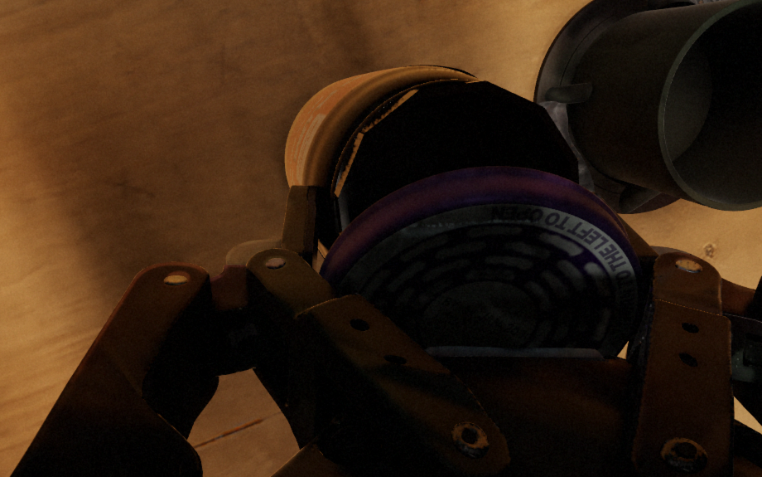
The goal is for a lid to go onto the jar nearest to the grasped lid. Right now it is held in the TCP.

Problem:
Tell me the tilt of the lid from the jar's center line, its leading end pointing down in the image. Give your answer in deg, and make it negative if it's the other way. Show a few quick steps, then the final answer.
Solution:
Leading end at (470, 298)
10 mm back along its center line: (480, 333)
If it were straight, that would be at (488, 315)
The difference has a component of 19.4 px down in the image
At about 4.71 px/mm, that's 19.4 / 4.71 = 4.1 mm
Its rear end leans asin(4.1 / 10) = 24° that way, so its leading end points up in the image
=> -24

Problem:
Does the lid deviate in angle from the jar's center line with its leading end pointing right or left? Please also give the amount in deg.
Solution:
right, 7 deg

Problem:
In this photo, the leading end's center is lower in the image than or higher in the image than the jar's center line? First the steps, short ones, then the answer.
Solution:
Leading end at (470, 298), jar at (464, 210)
Gap along the axis ≈ 16.2 mm
Pushed straight on, it lands at (446, 275)
Its miss has a component of 65.0 px down in the image
Scale that way ≈ 4.06 px/mm
Offset = 65.0 / 4.06 = 16.0 mm
=> lower
